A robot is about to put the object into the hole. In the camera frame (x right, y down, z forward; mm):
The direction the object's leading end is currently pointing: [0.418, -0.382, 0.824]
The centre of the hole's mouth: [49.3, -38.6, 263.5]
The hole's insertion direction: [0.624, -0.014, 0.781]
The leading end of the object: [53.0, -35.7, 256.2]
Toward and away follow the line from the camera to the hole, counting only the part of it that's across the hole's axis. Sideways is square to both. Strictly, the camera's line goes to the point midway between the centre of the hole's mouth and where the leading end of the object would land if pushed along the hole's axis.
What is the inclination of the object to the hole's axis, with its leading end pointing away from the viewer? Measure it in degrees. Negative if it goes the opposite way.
17
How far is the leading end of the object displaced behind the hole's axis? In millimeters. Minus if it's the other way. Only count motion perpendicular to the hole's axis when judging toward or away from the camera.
-8
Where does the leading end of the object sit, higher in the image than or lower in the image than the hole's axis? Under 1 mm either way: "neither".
neither
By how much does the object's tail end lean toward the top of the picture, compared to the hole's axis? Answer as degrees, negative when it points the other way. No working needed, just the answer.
-18
